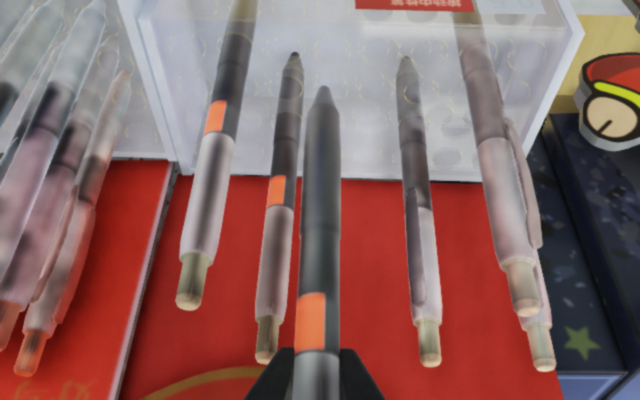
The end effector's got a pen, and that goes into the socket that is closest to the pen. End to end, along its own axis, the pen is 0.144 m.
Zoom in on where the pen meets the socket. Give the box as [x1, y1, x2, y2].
[220, 0, 420, 200]
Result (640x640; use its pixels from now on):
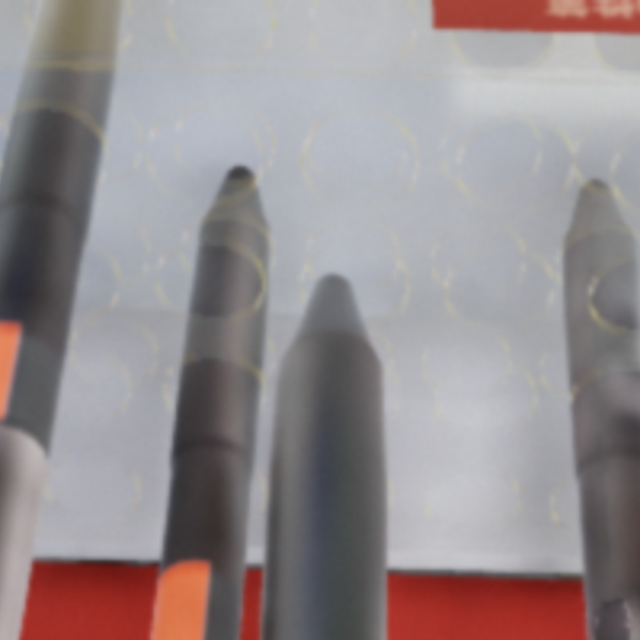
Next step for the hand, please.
Shift the pen 0.26 cm to the right and 0.23 cm further from the camera. Then slide it straight in.
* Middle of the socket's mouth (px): [360, 165]
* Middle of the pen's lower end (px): [332, 282]
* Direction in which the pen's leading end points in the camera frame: [0.02, -0.78, 0.62]
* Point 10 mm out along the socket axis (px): [359, 220]
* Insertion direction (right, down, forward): [0.02, -0.77, 0.64]
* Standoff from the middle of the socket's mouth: 2.35 cm
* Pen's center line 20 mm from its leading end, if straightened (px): [328, 417]
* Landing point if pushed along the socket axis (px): [336, 147]
